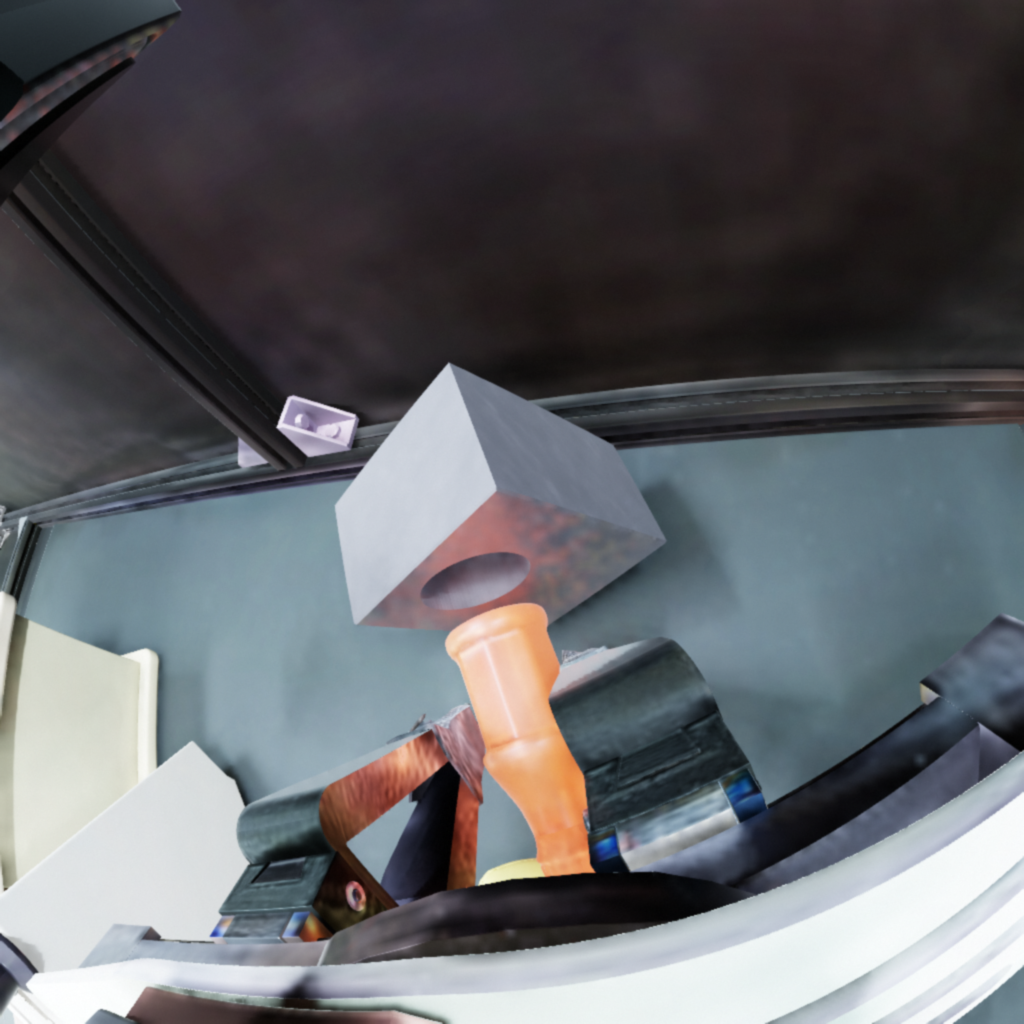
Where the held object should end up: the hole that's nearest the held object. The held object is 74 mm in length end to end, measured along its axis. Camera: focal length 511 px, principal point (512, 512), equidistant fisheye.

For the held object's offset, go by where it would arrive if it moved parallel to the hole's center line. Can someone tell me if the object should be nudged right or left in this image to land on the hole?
It should be nudged left.

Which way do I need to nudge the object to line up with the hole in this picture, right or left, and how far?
Left, 1.2 mm

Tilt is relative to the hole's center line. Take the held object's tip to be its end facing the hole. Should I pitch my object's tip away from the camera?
Yes.

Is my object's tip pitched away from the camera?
No.

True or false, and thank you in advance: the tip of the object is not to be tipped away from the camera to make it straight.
False

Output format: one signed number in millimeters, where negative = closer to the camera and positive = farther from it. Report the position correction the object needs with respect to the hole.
-10.7

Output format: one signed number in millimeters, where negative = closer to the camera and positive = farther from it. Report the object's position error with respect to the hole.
10.7
